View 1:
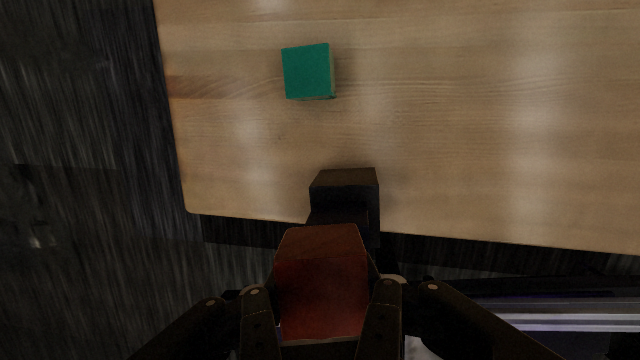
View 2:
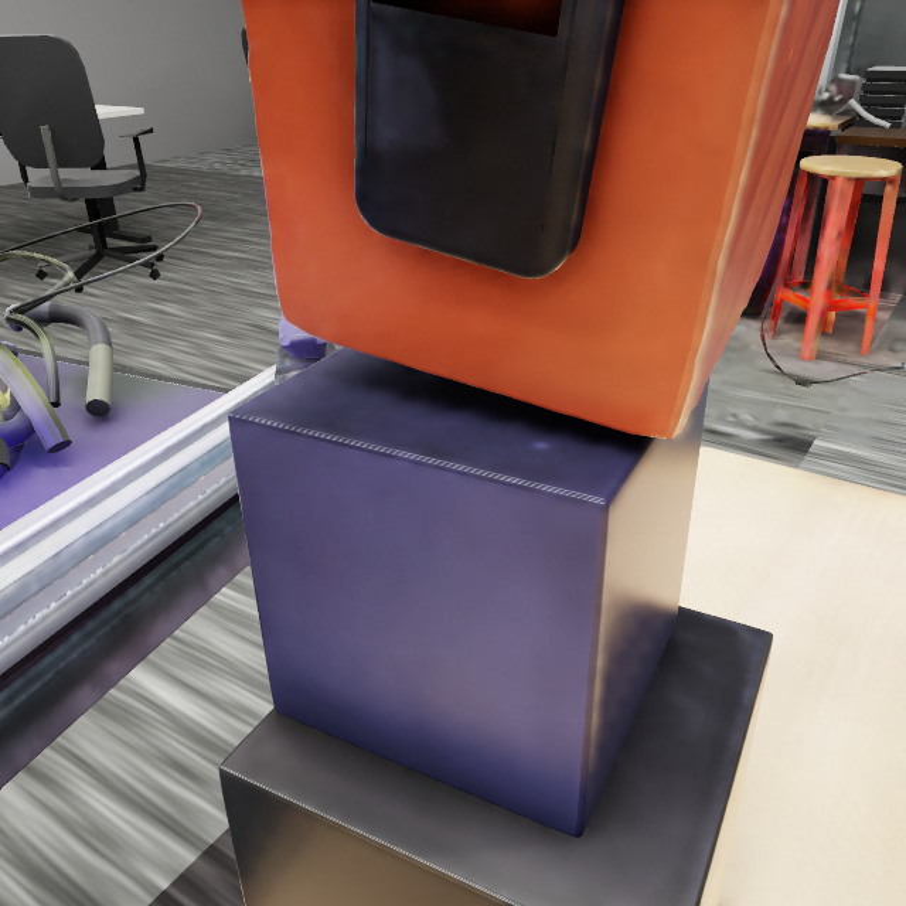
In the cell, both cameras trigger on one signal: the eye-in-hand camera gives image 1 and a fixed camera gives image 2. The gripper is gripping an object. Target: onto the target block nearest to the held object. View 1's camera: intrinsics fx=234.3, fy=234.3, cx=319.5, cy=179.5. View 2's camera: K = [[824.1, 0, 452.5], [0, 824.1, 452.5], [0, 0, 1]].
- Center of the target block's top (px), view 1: (337, 254)
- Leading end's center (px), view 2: (541, 296)

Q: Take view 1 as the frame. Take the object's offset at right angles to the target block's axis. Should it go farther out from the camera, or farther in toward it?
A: Farther out from the camera, 2 mm.

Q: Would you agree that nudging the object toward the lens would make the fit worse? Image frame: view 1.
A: Yes

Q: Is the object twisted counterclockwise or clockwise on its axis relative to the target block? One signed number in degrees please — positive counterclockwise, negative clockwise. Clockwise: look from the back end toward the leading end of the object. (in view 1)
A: 1
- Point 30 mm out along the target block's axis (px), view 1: (333, 281)
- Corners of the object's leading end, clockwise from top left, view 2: (277, 329), (458, 198), (767, 267), (675, 453)

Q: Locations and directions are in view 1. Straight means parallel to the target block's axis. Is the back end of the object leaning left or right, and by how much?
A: Right, 7°

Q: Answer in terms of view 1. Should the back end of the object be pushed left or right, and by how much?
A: Left, 7°
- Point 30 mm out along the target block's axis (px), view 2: (490, 138)
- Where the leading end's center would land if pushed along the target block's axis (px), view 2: (539, 358)
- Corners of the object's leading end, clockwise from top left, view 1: (287, 227), (355, 222), (359, 286), (294, 291)
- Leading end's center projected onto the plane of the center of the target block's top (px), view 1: (325, 250)

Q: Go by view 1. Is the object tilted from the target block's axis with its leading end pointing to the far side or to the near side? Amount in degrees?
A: Far side, 9°

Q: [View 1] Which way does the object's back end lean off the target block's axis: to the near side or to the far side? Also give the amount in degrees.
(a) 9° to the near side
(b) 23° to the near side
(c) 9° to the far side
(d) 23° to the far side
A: a
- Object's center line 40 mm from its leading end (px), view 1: (324, 290)
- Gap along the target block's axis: 0.9 cm

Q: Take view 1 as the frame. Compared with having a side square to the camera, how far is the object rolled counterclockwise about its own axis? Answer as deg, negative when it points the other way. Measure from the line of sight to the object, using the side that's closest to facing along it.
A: 5
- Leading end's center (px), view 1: (324, 257)
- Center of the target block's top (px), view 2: (489, 375)
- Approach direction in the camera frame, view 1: [0.16, -0.28, 0.95]
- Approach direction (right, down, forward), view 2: [0.02, 0.89, 0.46]

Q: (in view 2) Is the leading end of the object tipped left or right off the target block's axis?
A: Left

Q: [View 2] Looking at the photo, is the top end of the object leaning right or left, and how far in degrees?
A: Right, 3°

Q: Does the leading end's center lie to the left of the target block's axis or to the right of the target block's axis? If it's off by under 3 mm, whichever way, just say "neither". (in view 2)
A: Right
